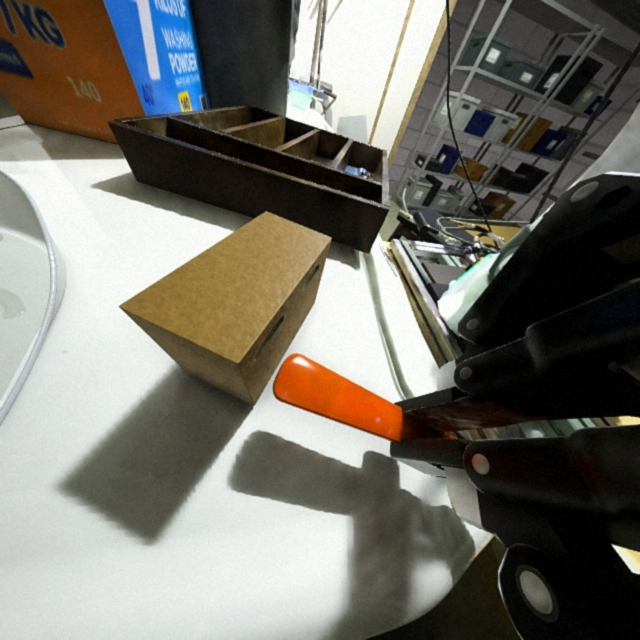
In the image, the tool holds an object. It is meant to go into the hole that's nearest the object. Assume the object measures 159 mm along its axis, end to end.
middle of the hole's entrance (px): (270, 335)
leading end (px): (278, 369)
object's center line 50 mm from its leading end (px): (377, 415)
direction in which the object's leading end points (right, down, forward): [-0.90, -0.44, -0.05]
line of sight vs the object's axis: 88°
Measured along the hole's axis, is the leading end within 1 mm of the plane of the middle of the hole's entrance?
no
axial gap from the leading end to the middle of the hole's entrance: 8 mm
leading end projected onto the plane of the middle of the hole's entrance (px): (262, 362)
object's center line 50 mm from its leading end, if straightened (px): (383, 419)
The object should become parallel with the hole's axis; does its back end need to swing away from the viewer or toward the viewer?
toward
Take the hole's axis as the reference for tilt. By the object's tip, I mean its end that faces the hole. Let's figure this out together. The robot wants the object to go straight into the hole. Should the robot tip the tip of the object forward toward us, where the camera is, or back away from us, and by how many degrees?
Back away from us, 8 degrees.
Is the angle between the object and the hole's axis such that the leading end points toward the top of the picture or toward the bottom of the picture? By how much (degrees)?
0°
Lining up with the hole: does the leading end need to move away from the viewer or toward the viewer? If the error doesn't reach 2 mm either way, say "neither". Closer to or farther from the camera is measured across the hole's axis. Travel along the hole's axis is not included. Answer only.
toward
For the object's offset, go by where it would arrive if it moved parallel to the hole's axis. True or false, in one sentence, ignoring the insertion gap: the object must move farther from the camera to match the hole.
False, it must not move farther from the camera.
